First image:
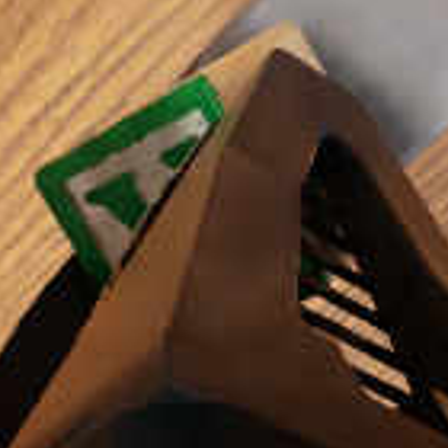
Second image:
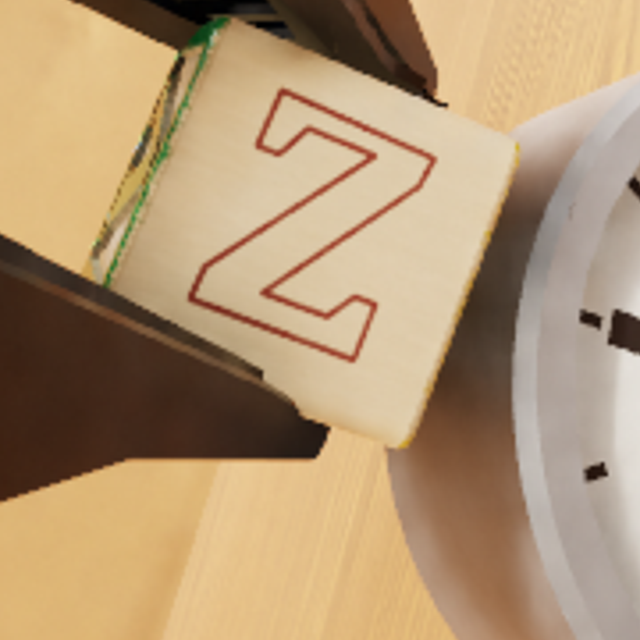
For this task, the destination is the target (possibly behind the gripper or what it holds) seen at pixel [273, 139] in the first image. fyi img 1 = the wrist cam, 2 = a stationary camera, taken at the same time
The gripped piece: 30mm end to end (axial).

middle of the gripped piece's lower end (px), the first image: (265, 151)
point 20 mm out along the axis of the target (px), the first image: (221, 193)
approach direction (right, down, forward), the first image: [0.34, -0.32, 0.89]
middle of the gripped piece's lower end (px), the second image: (424, 275)
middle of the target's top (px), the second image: (455, 284)
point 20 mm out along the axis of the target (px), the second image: (275, 215)
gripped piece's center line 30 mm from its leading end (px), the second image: (140, 164)
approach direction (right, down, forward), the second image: [0.86, 0.39, 0.32]
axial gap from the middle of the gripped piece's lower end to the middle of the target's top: 3.7 mm
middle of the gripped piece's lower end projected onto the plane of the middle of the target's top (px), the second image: (456, 287)
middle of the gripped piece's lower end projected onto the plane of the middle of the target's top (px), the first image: (273, 142)

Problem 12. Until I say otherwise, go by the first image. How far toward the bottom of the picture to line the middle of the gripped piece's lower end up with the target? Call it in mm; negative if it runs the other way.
-0.6

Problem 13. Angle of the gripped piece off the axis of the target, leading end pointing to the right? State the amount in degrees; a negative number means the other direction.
2

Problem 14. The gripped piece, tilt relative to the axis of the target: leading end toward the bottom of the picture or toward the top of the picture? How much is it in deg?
down, 3°

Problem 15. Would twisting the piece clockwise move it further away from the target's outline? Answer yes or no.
Yes

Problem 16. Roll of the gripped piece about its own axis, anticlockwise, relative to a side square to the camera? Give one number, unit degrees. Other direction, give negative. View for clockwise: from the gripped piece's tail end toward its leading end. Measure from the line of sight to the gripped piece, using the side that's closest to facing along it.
-11
